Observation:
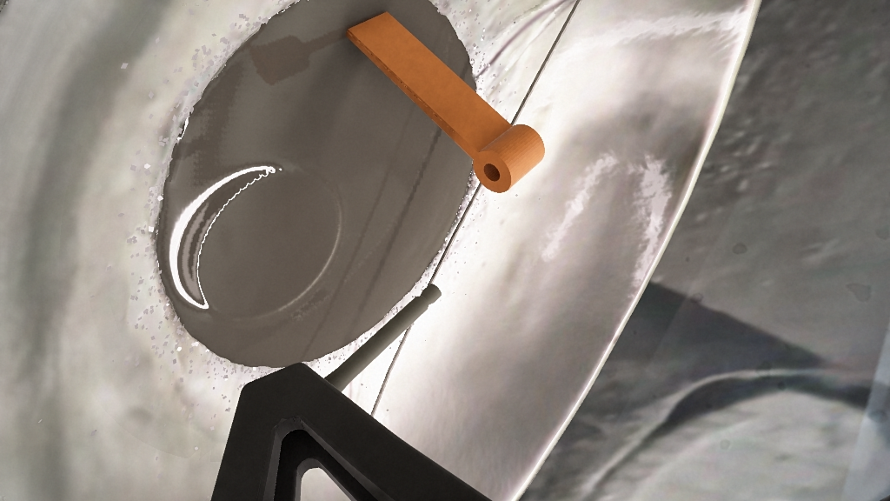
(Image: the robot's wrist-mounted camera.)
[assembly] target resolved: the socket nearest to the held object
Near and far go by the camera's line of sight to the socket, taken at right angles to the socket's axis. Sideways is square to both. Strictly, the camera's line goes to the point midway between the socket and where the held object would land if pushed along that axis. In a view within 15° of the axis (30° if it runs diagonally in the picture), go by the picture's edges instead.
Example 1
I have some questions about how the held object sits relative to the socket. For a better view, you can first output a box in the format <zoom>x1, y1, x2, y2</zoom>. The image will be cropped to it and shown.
<zoom>330, 90, 620, 380</zoom>
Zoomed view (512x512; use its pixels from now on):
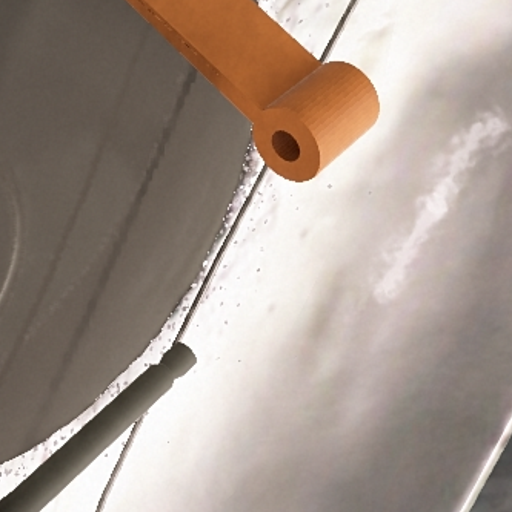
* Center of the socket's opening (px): [285, 146]
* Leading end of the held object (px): [186, 353]
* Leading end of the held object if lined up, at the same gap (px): [154, 252]
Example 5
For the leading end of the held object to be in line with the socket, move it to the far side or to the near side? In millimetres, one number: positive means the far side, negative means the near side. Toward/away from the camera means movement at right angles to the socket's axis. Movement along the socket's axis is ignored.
-14
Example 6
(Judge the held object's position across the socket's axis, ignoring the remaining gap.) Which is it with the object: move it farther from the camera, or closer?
Move it closer to the camera, 14 mm.
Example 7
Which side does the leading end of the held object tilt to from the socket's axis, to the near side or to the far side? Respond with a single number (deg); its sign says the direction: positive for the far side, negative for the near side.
+1
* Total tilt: 1°
